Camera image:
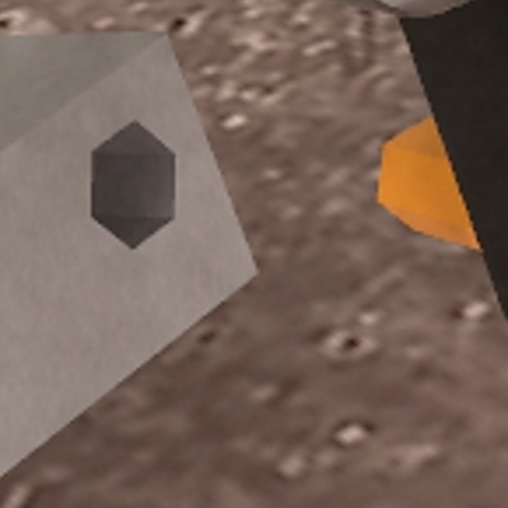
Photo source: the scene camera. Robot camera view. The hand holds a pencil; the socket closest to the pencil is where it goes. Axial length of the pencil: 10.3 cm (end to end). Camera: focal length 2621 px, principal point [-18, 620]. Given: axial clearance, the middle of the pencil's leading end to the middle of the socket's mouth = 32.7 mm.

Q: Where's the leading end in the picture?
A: [422, 173]
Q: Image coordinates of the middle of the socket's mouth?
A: [133, 185]
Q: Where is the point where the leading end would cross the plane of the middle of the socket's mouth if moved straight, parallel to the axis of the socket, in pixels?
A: [115, 165]
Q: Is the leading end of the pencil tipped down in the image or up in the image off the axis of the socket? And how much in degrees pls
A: up, 7.5 deg
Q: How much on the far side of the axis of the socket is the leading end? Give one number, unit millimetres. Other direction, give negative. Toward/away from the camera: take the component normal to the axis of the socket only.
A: -2.0
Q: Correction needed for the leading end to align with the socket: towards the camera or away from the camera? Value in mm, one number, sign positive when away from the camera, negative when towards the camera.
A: 2.0
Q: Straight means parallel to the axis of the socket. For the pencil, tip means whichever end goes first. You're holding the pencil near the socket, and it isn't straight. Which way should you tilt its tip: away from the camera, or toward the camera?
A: toward
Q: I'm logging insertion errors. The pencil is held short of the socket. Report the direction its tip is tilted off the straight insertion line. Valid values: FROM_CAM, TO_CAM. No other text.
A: FROM_CAM
